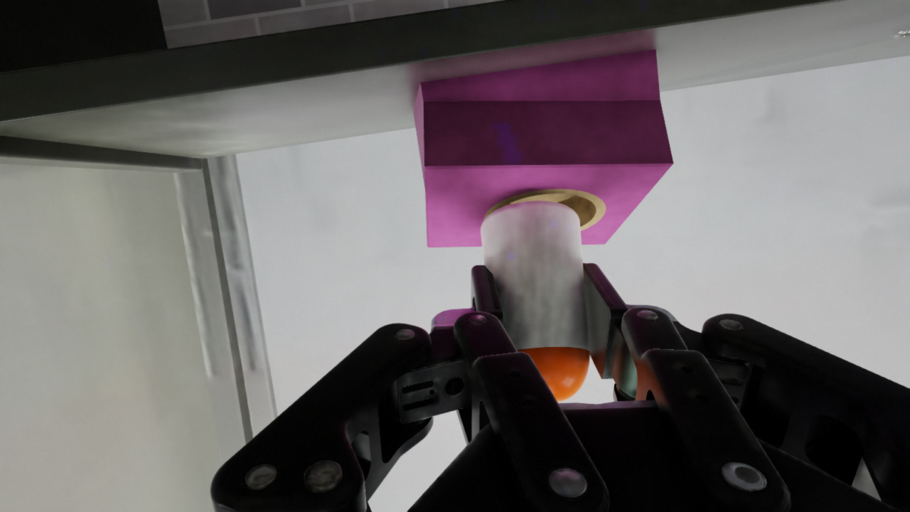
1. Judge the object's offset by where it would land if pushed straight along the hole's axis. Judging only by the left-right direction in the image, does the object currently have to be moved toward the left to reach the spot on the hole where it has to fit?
No

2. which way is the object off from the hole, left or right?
left

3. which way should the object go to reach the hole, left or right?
right

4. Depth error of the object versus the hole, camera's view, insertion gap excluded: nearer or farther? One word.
nearer

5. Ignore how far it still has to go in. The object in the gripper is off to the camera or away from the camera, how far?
To the camera, 7.9 mm.

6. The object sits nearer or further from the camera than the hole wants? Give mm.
Nearer, 7.9 mm.
